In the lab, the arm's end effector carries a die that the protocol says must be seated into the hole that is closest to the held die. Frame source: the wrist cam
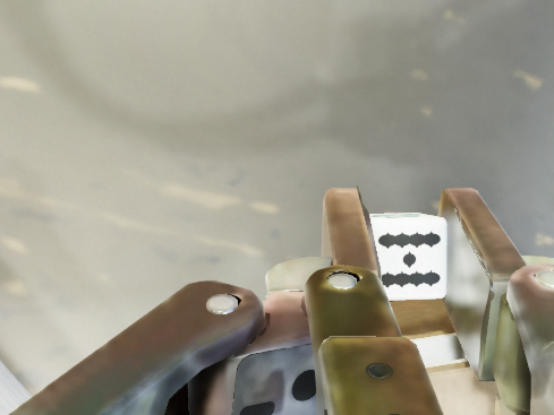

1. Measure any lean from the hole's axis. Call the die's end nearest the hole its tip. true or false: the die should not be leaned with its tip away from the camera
false
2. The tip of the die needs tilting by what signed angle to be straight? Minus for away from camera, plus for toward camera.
-2°
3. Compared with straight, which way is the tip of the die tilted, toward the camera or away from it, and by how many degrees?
Toward the camera, 2°
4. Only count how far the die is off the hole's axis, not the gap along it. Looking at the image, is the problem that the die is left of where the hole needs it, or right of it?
It's left of it.
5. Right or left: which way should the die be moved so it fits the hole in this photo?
right
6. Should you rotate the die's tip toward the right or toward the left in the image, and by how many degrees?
Toward the right, 8°
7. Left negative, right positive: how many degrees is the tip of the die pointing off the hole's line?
-8°
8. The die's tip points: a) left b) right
a
